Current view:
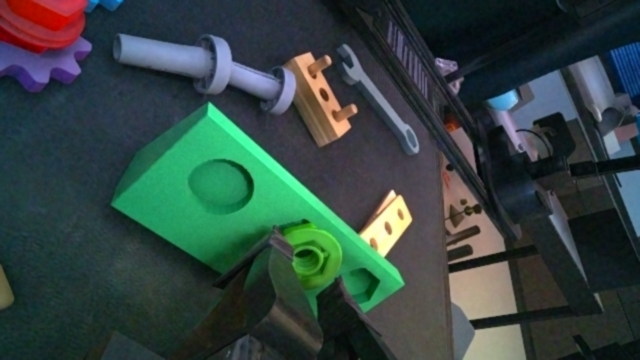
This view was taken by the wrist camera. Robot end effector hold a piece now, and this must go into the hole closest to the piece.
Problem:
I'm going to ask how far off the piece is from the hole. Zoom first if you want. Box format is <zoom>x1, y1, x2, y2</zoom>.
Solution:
<zoom>220, 170, 360, 310</zoom>
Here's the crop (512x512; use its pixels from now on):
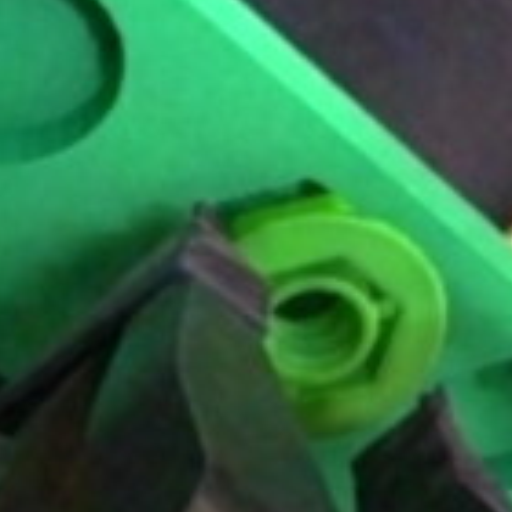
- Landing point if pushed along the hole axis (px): (298, 269)
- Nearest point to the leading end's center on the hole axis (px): (275, 283)
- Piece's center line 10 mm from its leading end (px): (310, 322)
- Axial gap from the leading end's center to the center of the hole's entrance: 2.1 mm
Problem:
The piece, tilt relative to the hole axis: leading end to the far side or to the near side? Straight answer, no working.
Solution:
Far side
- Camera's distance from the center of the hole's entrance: 19.9 cm
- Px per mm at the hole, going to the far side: 5.6
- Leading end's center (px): (300, 279)
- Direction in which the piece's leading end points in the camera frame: [-0.17, -0.40, 0.90]
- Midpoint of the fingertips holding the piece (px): (308, 316)
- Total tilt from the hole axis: 7.9 degrees
